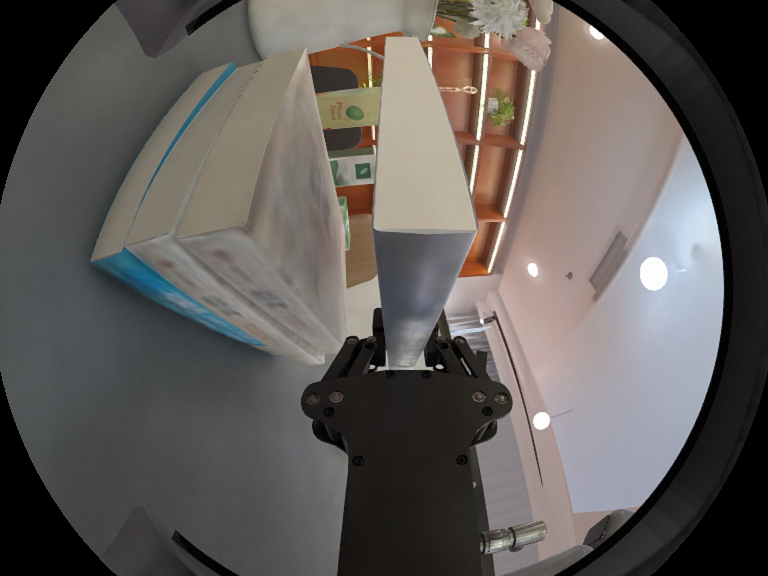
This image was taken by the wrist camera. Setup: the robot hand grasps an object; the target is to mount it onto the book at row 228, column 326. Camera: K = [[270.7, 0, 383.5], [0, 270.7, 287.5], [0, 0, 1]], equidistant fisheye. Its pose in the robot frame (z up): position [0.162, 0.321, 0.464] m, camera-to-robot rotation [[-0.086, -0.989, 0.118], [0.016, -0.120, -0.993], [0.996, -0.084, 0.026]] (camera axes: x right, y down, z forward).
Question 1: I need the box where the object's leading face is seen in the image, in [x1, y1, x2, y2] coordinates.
[371, 36, 391, 375]

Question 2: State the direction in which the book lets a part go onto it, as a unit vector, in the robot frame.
[0.00, 0.00, -1.00]

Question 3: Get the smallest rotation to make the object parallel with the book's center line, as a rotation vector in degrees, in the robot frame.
[3, 5, 0]

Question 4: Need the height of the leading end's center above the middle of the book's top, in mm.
46.1

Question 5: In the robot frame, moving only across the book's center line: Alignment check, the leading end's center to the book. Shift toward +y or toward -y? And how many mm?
13.2 mm -y

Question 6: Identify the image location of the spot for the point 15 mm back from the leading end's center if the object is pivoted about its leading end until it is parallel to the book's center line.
(409, 230)

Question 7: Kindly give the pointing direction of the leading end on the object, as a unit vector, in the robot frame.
[0.10, -0.05, -0.99]

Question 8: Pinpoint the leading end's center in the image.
(388, 231)

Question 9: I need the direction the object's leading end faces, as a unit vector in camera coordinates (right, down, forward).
[-1.00, 0.00, 0.04]

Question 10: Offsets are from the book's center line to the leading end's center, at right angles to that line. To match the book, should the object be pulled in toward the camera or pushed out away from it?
Pushed out

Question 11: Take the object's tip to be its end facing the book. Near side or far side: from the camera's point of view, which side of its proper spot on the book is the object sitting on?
Near side

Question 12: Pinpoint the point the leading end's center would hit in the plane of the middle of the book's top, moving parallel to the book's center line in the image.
(324, 237)

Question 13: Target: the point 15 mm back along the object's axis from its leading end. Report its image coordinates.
(409, 231)

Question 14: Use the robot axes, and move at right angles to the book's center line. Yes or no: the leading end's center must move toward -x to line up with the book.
no

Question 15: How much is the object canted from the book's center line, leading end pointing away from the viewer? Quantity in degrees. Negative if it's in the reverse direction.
+4.8

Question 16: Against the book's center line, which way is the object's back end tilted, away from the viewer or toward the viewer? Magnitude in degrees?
4.8 deg toward

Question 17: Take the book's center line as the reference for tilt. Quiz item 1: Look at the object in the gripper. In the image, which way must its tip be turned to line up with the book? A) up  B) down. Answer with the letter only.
B

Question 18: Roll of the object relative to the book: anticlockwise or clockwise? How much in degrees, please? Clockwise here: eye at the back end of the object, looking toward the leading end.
3.5 deg clockwise
